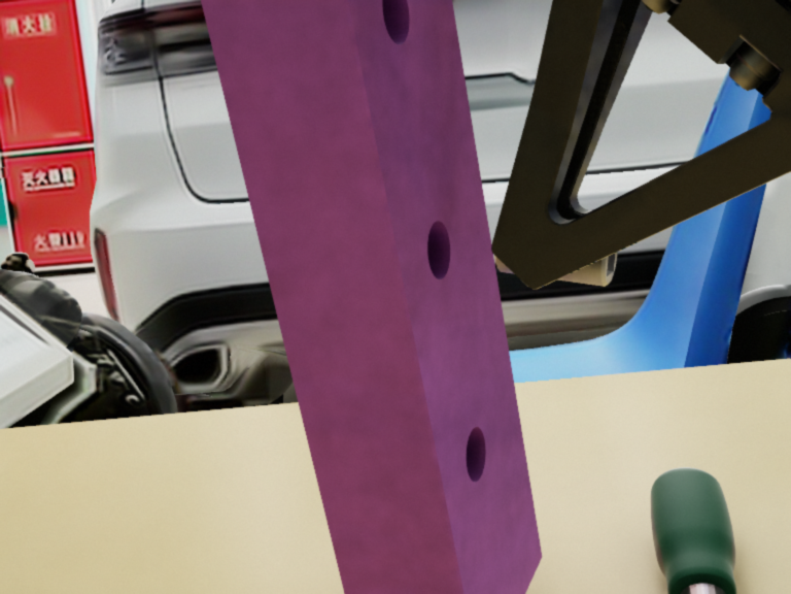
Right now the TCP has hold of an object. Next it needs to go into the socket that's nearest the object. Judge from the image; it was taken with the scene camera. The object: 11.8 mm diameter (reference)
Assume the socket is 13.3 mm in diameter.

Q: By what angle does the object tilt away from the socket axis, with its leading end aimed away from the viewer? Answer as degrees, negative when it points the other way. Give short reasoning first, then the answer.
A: Leading end at [502, 244]
20 mm back along its center line: [592, 256]
If it were straight, that would be at [592, 241]
The difference has a component of 0.8 px away from the viewer
At about 1.25 px/mm, that's 0.8 / 1.25 = 0.6 mm
Its back end leans asin(0.6 / 20) = 2° that way, so its leading end points toward the viewer
So: -2

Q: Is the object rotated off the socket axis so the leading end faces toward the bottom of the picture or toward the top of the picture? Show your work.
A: Leading end at [502, 244]
20 mm back along its center line: [592, 256]
If it were straight, that would be at [592, 241]
The difference has a component of 14.7 px toward the bottom of the picture
At about 4.76 px/mm, that's 14.7 / 4.76 = 3.1 mm
Its back end leans asin(3.1 / 20) = 9° that way, so its leading end points toward the top of the picture
So: up

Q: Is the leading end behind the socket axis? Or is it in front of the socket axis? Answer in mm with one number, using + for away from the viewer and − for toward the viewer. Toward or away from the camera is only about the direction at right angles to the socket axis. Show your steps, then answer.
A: Leading end at [502, 244], socket at [439, 250]
Gap along the axis ≈ 15.9 mm
Pushed straight in, it lands at [435, 247]
Its miss has a component of 3.8 px toward the viewer
Scale that way ≈ 1.73 px/mm
Offset = 3.8 / 1.73 = 2.2 mm
So: -2.2

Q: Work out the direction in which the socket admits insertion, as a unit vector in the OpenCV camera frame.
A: [-0.91, 0.01, 0.42]

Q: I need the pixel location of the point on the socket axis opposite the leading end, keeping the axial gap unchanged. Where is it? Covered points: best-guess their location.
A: [506, 247]

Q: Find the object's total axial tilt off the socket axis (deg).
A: 9
